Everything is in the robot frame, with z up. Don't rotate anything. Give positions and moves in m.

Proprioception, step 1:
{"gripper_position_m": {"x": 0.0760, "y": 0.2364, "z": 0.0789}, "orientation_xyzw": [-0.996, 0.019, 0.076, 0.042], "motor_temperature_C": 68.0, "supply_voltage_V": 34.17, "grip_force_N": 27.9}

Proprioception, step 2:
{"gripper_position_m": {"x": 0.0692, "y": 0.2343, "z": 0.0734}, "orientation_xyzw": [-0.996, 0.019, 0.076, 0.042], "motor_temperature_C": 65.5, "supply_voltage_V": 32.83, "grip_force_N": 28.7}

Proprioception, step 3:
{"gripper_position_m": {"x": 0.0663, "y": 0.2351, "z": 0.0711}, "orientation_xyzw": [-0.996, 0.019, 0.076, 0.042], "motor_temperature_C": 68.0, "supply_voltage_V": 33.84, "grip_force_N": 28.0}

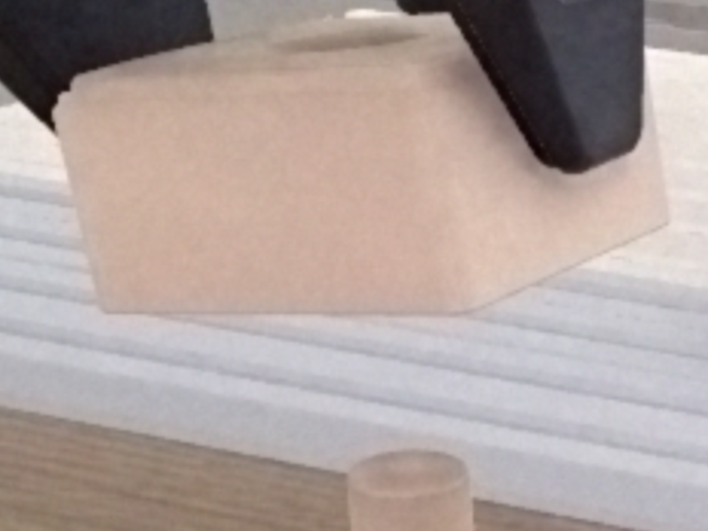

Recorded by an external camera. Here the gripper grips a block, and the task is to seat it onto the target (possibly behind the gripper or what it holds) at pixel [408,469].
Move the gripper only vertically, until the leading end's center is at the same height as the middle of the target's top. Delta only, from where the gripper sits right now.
{"x": 0.0000, "y": 0.0000, "z": -0.0147}

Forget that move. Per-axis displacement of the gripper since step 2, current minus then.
{"x": -0.0029, "y": 0.0008, "z": -0.0023}

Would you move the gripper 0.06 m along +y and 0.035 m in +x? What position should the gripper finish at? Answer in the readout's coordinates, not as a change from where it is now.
{"x": 0.1013, "y": 0.2951, "z": 0.0711}
